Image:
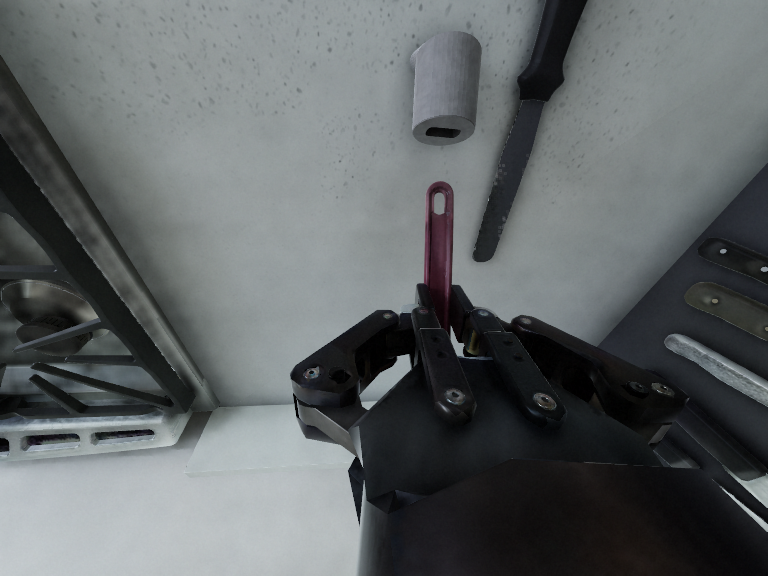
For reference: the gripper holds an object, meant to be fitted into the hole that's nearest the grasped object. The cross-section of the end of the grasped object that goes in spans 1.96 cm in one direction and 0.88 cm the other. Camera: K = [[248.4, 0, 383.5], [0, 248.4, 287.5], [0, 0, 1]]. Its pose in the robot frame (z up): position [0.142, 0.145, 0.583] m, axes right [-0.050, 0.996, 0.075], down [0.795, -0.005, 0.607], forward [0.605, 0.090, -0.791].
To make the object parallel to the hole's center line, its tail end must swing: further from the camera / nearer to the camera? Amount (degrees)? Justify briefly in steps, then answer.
If it were straight, the object would be seen about 75° from end-on
It's seen about 58° from end-on
Its tail end leans 75 - 58 = 17° nearer to the camera, so its leading end points further from the camera
Answer: further, 17°

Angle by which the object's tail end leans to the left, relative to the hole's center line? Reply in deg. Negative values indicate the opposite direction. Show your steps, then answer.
Leading end at (439, 182)
50 mm back along its center line: (438, 250)
If it were straight, that would be at (434, 253)
The difference has a component of 3.8 px to the right
At about 1.43 px/mm, that's 3.8 / 1.43 = 2.7 mm
Its tail end leans asin(2.7 / 50) = 3° that way, so its leading end points to the left
Answer: -3

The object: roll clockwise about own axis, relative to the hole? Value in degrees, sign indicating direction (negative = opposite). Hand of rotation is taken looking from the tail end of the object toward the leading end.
-13

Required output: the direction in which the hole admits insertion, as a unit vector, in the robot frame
[-0.87, 0.03, -0.49]

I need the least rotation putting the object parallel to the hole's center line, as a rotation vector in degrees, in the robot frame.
[0, 17, 2]

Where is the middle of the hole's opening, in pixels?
(442, 132)

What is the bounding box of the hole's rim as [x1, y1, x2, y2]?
[425, 127, 460, 138]

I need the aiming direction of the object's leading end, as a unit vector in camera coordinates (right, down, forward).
[0.04, -0.99, 0.15]

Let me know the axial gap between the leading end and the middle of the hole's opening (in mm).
33.3 mm

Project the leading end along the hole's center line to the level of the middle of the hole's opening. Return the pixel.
(442, 132)
